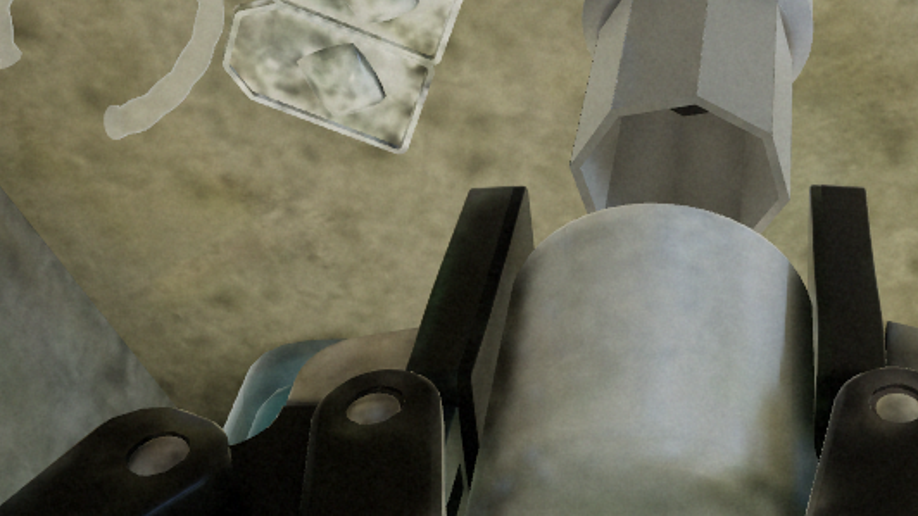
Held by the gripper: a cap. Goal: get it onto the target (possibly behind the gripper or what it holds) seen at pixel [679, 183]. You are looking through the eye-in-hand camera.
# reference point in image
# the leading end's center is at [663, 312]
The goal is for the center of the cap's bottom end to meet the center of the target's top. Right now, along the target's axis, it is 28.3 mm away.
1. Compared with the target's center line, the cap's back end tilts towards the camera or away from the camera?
towards
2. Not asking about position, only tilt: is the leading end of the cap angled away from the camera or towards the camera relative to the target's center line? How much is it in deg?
away, 3.6 degrees
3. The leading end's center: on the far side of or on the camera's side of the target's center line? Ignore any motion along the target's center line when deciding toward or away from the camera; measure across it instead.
camera's side
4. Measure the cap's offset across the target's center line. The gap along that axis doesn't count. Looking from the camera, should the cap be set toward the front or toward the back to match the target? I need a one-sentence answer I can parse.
It should be set toward the back.
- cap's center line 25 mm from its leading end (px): [644, 479]
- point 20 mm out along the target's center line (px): [667, 288]
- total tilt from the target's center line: 3.6 degrees
